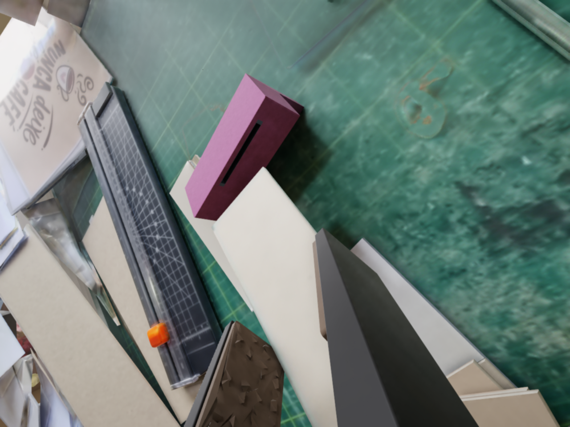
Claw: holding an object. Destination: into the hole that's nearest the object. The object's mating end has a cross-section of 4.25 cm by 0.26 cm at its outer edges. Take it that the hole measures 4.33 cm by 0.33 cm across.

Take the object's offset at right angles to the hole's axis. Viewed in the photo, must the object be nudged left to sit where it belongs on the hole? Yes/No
No
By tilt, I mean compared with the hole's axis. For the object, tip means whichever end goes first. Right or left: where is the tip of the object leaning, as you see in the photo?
left
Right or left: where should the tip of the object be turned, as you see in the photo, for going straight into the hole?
right
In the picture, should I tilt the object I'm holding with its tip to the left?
No
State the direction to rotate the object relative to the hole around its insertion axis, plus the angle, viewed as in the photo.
counterclockwise, 10.8°
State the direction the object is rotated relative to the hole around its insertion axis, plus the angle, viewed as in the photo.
clockwise, 10.8°
